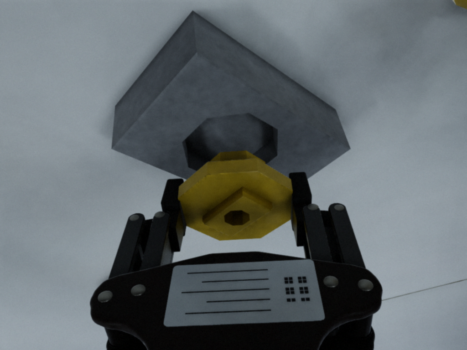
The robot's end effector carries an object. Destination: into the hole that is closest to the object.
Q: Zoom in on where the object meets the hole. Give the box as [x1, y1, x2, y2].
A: [120, 80, 300, 260]
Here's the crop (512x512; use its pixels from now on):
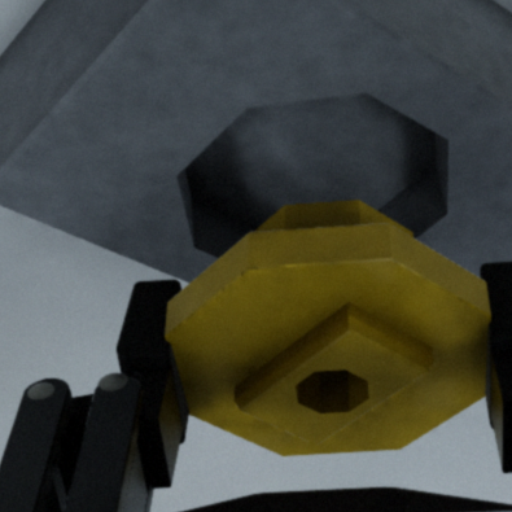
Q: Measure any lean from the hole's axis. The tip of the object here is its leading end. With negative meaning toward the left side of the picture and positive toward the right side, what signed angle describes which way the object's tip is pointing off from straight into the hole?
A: +5°
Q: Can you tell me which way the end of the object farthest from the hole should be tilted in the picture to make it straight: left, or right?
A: Right
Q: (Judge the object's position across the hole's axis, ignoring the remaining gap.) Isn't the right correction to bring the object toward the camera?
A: No
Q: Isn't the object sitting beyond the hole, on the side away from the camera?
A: No
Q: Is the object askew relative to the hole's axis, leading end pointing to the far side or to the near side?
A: far side
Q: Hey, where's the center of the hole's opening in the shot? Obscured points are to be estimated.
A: (317,195)
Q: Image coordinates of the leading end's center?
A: (328,260)
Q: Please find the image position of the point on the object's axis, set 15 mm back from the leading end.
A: (330,332)
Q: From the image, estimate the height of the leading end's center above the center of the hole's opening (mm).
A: 16.7 mm
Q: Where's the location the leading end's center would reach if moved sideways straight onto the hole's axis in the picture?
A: (328,270)
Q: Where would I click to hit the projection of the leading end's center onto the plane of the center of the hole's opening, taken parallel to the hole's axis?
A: (317,186)
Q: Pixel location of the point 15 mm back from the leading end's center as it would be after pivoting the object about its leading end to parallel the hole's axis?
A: (339,334)
